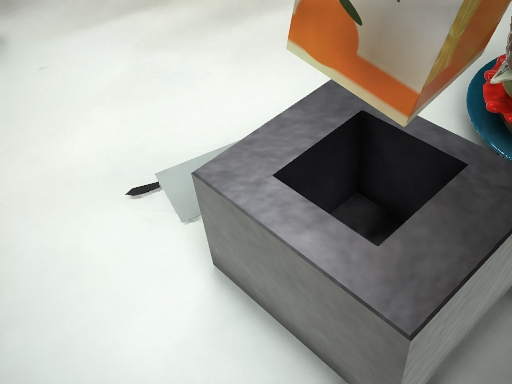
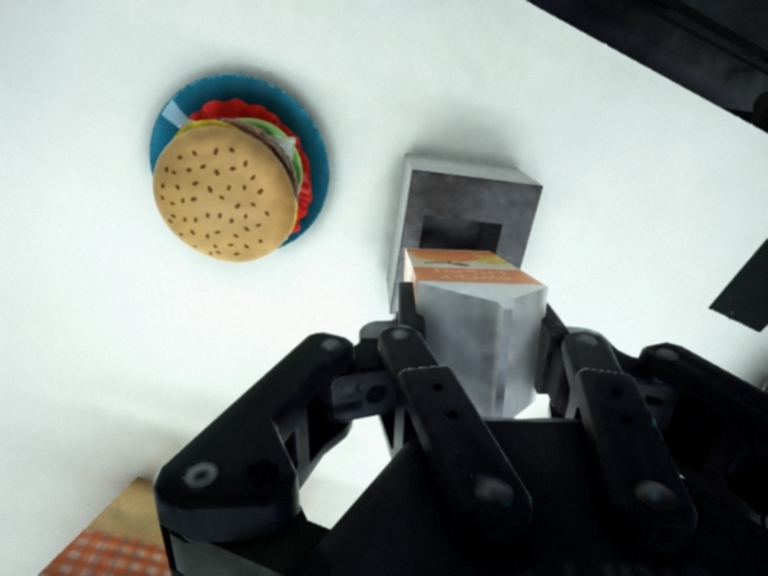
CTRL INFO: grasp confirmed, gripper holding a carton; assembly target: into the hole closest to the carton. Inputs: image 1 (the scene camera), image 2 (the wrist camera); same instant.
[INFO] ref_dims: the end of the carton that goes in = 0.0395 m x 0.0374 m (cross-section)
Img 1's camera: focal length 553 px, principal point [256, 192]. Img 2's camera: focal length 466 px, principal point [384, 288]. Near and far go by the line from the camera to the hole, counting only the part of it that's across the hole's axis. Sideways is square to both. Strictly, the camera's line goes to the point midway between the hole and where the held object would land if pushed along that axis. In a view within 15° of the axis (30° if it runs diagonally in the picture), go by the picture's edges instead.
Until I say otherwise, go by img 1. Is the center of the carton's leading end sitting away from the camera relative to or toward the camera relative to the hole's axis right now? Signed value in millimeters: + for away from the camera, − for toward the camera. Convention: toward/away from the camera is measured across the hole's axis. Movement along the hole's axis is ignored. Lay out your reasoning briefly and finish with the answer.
Img 1: leading end at [385, 52], hole at [369, 170]
Img 2: leading end at [445, 288], hole at [456, 255]
Let g be the gap along the axis, d the offset away from img 1's camera, and s the offset to the right in img 1
s ≈ 1.7 mm
In img 1 it looks 31.2 mm out along the axis: 0.72 g + 0.7 d - 0.01 s = 31.2
In img 2 it looks -11.2 mm across the axis (right is positive): -1.0 d - 0.02 s = -11.2
Solving: g = 32.5 mm, d = 11.2 mm
Final answer: 11.2
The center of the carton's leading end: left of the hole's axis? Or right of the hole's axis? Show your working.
Leading end at [385, 52], hole at [369, 170]
Gap along the axis ≈ 32.7 mm
Pushed straight in, it lands at [377, 145]
Its miss has a component of 6.0 px right
Scale that way ≈ 3.41 px/mm
Offset = 6.0 / 3.41 = 1.8 mm
Final answer: Right
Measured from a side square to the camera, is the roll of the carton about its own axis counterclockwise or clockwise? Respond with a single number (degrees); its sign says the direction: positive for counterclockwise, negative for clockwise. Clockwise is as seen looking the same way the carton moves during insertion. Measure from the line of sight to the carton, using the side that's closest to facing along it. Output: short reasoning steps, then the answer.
Across its leading end, its midline runs from [330, 18] to [445, 89]
Square to the camera, that would run from [319, 29] to [454, 75]
So it's rolled about 21° clockwise
Final answer: -21
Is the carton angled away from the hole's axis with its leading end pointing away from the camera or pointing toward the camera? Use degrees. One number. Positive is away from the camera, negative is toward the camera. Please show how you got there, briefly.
Leading end at [385, 52]
10 mm back along its center line: [398, 20]
If it were straight, that would be at [389, 17]
The difference has a component of 1.7 px toward the camera
At about 2.07 px/mm, that's 1.7 / 2.07 = 0.8 mm
Its tail end leans asin(0.8 / 10) = 5° that way, so its leading end points away from the camera
Final answer: 5
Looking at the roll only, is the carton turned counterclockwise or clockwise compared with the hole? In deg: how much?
5 degrees counterclockwise
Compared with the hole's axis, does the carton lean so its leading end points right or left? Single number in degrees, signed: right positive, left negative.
-13
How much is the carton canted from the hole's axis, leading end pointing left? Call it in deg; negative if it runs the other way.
13
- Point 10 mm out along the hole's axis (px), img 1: [371, 144]
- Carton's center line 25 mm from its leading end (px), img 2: [453, 301]
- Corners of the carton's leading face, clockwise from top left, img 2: [405, 248], [490, 250], [484, 327], [401, 325]
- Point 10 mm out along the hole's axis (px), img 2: [459, 262]
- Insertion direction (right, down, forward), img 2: [-0.04, -0.43, 0.90]
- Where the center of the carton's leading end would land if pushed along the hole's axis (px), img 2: [435, 261]
